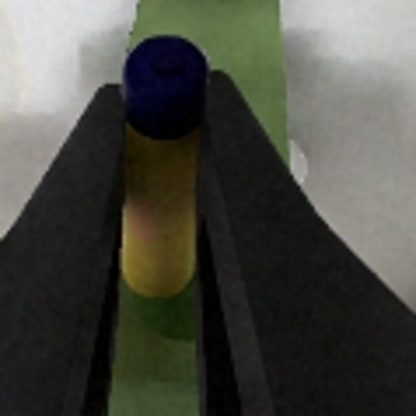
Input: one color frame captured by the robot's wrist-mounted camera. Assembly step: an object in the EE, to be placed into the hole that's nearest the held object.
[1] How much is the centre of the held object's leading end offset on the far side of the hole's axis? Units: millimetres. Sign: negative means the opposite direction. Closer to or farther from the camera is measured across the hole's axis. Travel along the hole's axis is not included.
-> 1

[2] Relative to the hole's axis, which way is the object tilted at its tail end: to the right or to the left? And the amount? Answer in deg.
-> right, 1°

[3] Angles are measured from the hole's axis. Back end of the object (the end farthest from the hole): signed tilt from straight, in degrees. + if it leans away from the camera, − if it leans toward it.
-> -18°

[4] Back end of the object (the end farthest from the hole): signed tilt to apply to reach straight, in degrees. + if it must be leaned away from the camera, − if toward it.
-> 18°

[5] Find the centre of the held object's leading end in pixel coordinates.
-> (157, 265)

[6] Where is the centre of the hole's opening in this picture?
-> (187, 294)

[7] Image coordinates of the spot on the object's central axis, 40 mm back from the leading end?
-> (166, 68)

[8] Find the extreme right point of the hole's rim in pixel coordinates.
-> (244, 294)

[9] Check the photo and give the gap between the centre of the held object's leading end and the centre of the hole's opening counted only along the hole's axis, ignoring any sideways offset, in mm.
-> 4 mm

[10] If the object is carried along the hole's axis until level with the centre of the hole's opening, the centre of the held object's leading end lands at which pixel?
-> (157, 289)
